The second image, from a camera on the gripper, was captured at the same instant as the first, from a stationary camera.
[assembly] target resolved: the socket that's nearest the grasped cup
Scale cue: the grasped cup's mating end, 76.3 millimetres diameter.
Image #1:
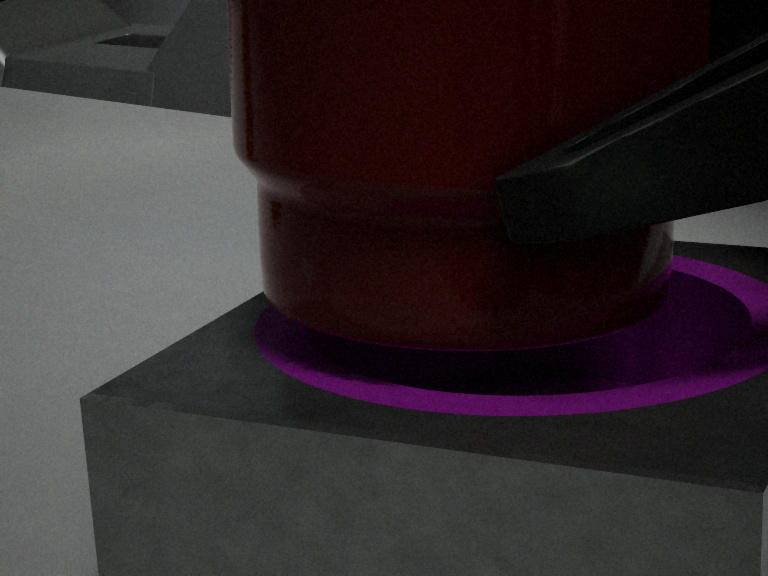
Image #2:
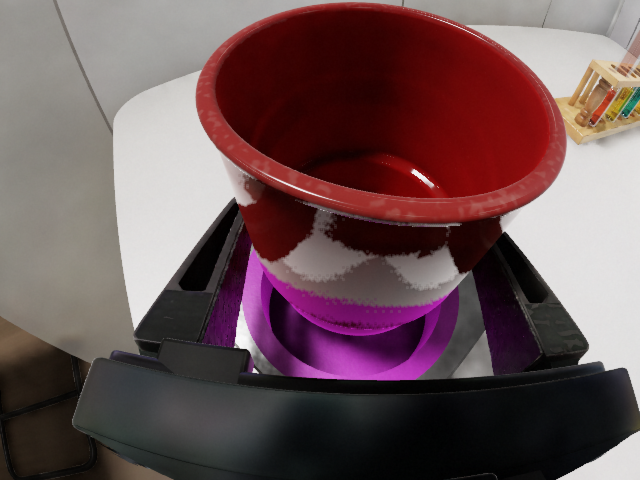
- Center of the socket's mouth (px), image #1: x=523, y=315
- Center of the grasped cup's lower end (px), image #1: x=464, y=289
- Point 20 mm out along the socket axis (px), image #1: x=521, y=203
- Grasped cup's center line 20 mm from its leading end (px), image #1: x=465, y=175
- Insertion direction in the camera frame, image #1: [0.04, 0.96, 0.29]
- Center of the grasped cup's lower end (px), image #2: x=357, y=256
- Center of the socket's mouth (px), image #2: x=352, y=284
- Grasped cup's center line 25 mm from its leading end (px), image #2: x=363, y=223
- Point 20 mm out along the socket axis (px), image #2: x=357, y=261
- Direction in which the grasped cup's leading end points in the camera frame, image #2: [0.01, 0.51, 0.86]
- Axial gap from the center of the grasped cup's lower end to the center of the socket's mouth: 0.6 cm
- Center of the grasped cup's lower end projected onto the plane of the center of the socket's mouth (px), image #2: x=355, y=262
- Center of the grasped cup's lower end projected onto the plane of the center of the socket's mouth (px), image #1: x=465, y=321
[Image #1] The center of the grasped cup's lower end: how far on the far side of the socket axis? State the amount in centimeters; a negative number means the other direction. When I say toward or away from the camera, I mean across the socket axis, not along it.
-0.3
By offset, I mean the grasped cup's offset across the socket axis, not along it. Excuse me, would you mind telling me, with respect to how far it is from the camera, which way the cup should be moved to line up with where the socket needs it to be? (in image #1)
Farther from the camera
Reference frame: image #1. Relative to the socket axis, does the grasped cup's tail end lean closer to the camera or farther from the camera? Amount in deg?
0.8° farther
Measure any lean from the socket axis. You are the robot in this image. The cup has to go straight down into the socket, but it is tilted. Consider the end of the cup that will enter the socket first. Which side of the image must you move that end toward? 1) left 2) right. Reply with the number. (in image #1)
2
